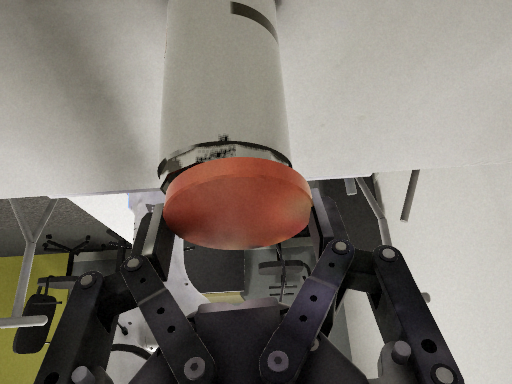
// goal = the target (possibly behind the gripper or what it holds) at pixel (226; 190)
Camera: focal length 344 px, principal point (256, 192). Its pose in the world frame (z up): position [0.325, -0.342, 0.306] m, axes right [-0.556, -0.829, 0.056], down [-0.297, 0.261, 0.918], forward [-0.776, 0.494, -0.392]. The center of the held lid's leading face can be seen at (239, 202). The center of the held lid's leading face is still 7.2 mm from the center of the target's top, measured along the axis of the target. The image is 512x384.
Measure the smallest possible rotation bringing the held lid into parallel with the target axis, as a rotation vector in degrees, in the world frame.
[-6, -8, 0]
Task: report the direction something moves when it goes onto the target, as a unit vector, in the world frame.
[0.00, 0.00, -1.00]
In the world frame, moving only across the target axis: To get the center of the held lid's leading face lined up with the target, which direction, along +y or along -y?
+y
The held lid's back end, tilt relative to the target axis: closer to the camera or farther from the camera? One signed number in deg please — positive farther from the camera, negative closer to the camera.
-10
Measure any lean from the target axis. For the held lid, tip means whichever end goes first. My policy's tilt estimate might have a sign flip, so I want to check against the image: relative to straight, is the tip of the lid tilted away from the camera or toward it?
The tip is tilted away from the camera.
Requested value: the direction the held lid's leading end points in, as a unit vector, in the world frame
[-0.15, 0.10, -0.98]
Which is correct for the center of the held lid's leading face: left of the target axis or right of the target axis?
Right
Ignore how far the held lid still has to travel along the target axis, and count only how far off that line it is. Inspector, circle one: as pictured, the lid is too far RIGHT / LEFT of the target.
Right
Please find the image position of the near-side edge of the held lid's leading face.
(238, 156)
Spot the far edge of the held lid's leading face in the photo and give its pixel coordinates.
(239, 234)
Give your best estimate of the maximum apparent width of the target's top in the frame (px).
130 px
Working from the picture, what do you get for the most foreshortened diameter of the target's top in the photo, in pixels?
52 px
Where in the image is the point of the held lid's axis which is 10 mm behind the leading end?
(239, 219)
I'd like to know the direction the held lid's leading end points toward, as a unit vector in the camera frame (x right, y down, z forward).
[-0.06, -0.83, 0.55]
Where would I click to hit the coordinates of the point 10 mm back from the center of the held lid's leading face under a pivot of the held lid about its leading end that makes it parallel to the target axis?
(239, 220)
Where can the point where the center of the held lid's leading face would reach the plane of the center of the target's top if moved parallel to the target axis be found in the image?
(238, 189)
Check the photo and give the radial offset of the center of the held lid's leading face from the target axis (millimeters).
6 mm
